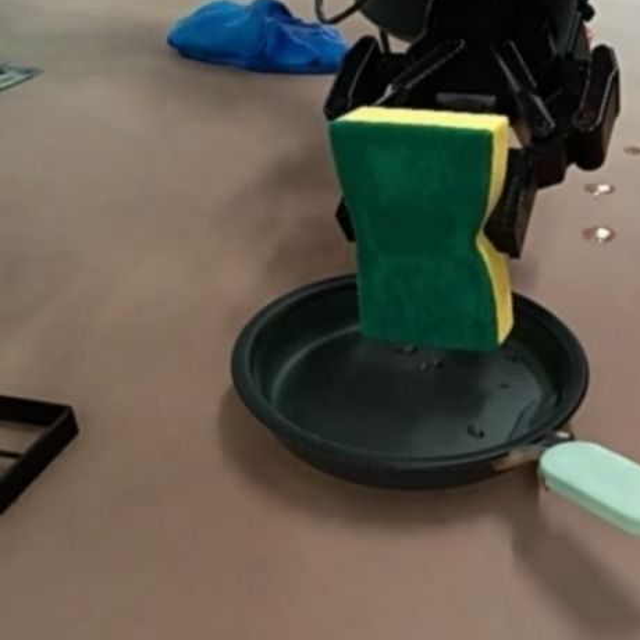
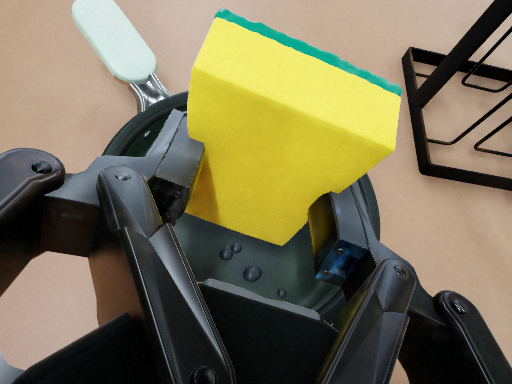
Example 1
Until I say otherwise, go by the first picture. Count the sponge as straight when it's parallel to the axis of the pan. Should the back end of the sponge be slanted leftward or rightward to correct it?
It should be slanted rightward.

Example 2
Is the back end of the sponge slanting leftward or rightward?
It slants leftward.

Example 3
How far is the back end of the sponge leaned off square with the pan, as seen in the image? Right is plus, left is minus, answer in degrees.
-6°

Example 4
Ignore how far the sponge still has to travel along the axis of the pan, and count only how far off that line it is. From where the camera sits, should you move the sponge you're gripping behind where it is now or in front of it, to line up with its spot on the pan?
In front

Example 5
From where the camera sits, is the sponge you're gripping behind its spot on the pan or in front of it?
Behind

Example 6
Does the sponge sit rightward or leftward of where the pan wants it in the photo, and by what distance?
Rightward, 5.3 mm

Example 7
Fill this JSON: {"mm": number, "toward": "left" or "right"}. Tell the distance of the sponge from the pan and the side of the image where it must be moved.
{"mm": 5.3, "toward": "left"}

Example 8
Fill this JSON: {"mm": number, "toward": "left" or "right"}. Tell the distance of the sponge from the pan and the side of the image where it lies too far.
{"mm": 5.3, "toward": "right"}

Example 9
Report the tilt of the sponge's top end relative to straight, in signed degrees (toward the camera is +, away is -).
-3°

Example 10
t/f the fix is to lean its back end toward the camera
true

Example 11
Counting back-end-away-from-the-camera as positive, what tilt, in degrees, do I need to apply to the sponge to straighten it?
-3 degrees
